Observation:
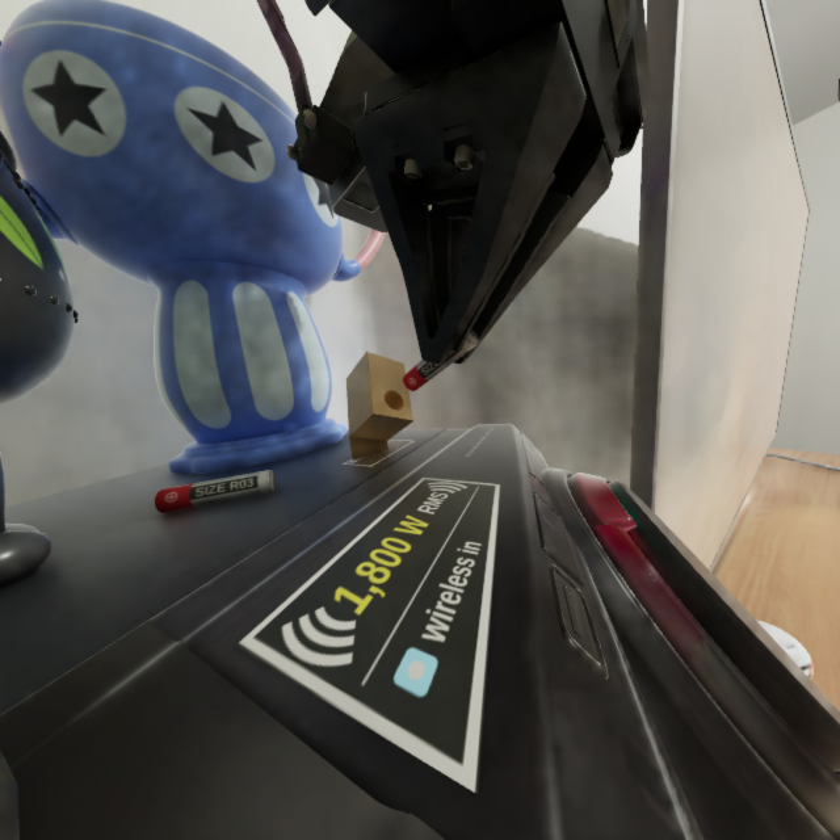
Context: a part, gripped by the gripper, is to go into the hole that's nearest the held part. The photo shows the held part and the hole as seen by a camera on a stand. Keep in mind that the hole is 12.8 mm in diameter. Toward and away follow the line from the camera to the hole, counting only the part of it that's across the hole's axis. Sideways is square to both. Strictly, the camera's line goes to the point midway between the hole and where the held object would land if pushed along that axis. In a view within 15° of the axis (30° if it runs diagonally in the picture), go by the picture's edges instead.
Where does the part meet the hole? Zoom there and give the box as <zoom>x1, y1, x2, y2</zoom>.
<zoom>340, 320, 480, 460</zoom>
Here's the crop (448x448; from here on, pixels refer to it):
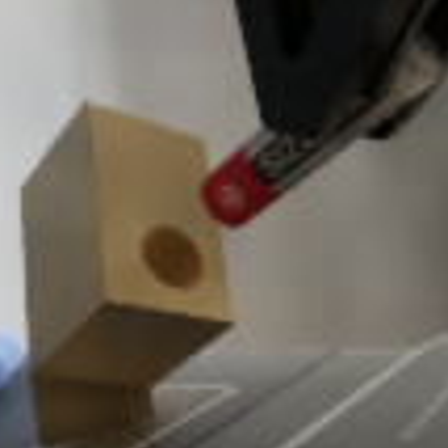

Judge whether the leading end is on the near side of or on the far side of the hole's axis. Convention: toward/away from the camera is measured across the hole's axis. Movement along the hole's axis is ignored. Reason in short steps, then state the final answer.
Leading end at (220, 205), hole at (173, 257)
Gap along the axis ≈ 13.9 mm
Pushed straight in, it lands at (176, 245)
Its miss has a component of 10.5 px to the far side
Scale that way ≈ 3.93 px/mm
Offset = 10.5 / 3.93 = 2.7 mm
So: far side

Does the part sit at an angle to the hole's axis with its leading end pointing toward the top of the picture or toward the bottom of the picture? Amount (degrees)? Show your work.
Leading end at (220, 205)
30 mm back along its center line: (341, 105)
If it were straight, that would be at (338, 94)
The difference has a component of 10.8 px toward the bottom of the picture
At about 7.09 px/mm, that's 10.8 / 7.09 = 1.5 mm
Its tail end leans asin(1.5 / 30) = 3° that way, so its leading end points toward the top of the picture
So: up, 3 degrees

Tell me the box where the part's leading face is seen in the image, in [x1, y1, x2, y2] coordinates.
[195, 178, 243, 231]

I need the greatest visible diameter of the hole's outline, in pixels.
72 px

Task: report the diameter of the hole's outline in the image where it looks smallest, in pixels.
51 px

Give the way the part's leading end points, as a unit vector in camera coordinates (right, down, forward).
[-0.61, 0.37, 0.70]
